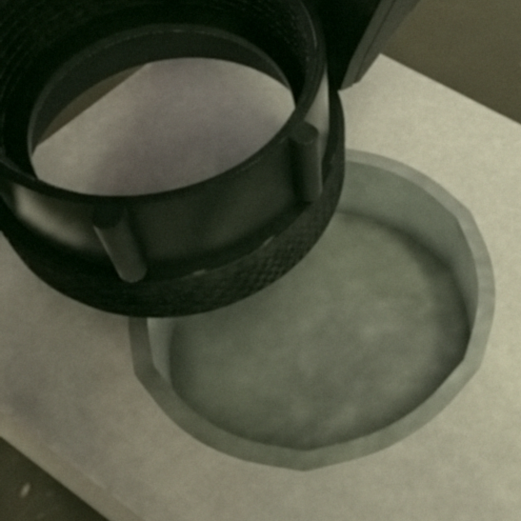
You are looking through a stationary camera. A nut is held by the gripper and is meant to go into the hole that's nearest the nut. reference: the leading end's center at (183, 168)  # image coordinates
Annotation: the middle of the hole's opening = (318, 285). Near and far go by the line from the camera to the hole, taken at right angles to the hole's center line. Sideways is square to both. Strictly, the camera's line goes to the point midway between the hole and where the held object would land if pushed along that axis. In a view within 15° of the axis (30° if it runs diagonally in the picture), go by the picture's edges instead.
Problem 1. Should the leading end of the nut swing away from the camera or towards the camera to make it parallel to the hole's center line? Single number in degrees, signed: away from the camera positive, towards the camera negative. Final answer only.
-6
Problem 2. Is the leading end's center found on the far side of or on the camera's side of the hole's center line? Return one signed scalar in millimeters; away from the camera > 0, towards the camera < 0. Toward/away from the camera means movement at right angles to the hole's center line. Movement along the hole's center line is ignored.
21.0
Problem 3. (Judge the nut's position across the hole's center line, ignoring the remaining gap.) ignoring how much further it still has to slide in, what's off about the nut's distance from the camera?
it's too far
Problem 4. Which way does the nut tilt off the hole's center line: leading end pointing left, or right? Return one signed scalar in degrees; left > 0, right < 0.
0
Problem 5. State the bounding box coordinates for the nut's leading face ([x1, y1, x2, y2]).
[10, 46, 344, 319]
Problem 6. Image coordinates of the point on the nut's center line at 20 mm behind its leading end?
(163, 100)
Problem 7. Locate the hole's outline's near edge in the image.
(359, 441)
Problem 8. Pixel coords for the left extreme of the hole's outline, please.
(144, 329)
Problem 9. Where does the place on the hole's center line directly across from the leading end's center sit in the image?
(312, 240)
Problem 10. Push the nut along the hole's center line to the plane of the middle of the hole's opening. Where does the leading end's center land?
(198, 216)
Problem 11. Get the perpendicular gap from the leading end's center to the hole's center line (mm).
27.7
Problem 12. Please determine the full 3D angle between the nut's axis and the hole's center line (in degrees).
6
